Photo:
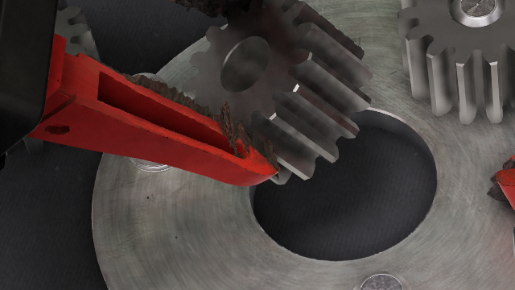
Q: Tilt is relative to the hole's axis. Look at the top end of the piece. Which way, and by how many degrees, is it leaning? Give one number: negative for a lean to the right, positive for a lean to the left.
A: +31°
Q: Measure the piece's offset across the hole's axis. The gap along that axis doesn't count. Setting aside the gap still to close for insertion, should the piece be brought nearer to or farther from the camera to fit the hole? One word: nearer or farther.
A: nearer
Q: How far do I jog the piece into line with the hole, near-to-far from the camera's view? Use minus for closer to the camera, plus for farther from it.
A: -2 mm
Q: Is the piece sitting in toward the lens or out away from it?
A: out
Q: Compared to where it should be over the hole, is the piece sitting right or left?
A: left
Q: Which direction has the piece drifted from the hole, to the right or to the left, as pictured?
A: It has drifted to the left.
